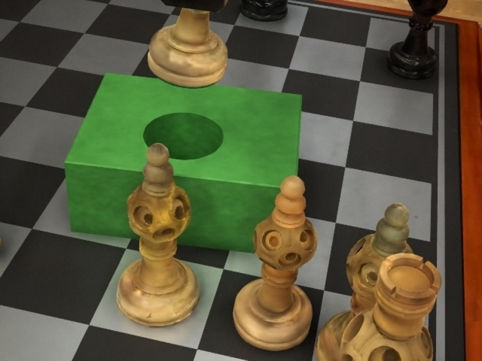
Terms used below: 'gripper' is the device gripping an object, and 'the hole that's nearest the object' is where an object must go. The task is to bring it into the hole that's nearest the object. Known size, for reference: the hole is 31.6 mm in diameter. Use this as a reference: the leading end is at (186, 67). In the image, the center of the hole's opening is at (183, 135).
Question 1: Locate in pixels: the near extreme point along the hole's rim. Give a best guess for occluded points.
(183, 160)
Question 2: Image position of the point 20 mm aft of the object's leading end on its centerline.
(193, 19)
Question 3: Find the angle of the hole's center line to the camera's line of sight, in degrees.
54°
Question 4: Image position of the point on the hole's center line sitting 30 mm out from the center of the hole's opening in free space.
(185, 69)
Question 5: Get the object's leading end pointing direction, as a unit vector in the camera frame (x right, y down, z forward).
[-0.18, 0.74, 0.64]
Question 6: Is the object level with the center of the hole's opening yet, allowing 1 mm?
No
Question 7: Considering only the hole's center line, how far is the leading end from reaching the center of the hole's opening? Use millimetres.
30.7 mm
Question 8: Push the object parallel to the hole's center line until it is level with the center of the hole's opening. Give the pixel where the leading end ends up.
(184, 134)
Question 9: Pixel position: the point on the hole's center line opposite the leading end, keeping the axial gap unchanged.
(185, 67)
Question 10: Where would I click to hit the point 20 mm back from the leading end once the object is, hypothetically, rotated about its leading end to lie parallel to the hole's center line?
(187, 17)
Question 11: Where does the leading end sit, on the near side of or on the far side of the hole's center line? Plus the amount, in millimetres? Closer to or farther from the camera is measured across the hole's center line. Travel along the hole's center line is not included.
Far side, 0.5 mm
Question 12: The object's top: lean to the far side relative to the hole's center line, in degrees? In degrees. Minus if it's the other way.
-2
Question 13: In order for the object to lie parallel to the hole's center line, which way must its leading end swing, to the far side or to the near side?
Near side
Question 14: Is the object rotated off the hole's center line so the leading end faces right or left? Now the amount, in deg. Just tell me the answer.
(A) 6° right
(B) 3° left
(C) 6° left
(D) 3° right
C
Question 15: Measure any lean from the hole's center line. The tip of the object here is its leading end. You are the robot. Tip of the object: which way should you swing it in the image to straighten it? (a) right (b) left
a
